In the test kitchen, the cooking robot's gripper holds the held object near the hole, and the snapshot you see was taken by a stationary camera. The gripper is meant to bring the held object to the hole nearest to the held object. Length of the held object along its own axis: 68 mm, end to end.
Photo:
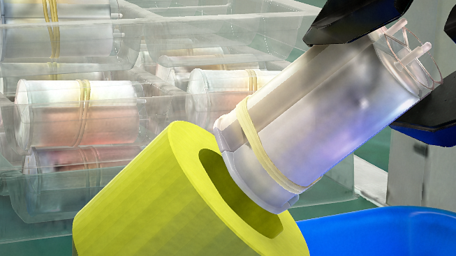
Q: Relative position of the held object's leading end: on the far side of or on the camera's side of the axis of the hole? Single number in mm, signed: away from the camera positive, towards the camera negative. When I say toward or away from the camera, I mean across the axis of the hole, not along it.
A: -1.1
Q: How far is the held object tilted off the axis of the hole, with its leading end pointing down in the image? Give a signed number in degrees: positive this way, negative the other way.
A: -4
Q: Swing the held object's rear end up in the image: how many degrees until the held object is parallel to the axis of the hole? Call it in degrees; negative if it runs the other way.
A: 4
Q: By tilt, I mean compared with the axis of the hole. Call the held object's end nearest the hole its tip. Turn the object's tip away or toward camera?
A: toward
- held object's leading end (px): (254, 165)
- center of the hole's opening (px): (241, 193)
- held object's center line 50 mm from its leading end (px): (372, 73)
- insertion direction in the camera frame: [-0.71, 0.67, 0.23]
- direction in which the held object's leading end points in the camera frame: [-0.71, 0.57, 0.40]
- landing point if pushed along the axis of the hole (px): (233, 185)
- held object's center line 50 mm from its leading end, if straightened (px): (368, 60)
